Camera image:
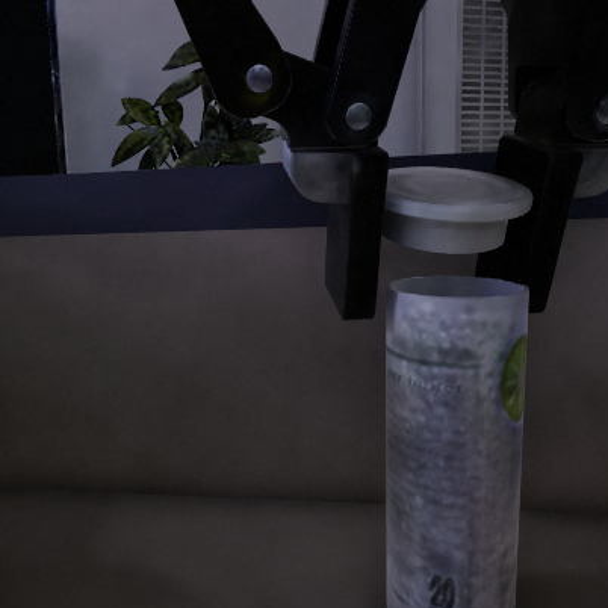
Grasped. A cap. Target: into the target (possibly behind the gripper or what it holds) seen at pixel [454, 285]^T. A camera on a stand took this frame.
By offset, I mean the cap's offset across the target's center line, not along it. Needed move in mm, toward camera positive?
3.3 mm
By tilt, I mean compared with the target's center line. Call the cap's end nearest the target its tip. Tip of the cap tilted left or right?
Left
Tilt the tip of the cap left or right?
Right
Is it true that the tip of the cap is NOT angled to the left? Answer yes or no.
no
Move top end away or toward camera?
away
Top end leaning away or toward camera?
toward
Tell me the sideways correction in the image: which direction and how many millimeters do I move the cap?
Right, 3.5 mm
